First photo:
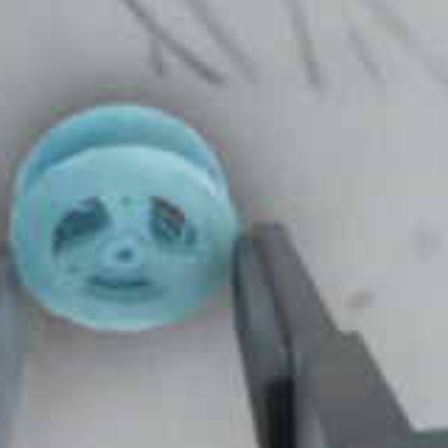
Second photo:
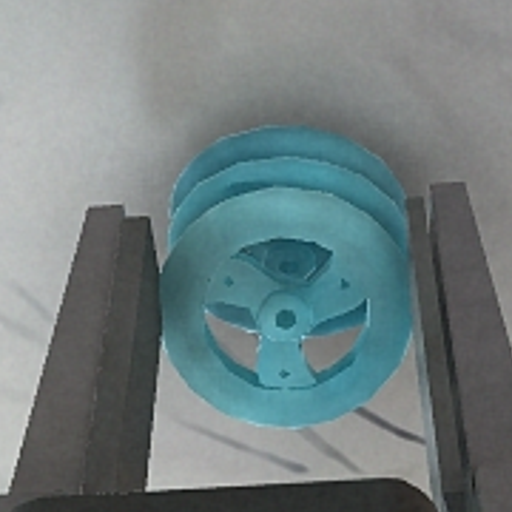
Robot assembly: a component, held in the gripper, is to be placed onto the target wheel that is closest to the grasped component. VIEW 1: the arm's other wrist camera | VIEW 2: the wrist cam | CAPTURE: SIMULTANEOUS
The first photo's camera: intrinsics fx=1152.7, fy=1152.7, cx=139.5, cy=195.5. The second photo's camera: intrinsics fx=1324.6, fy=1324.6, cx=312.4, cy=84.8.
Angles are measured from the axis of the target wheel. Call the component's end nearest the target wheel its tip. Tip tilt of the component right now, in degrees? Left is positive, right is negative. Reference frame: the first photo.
-7°
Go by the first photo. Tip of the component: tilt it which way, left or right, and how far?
7° to the left
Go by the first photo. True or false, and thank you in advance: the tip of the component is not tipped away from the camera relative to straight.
True
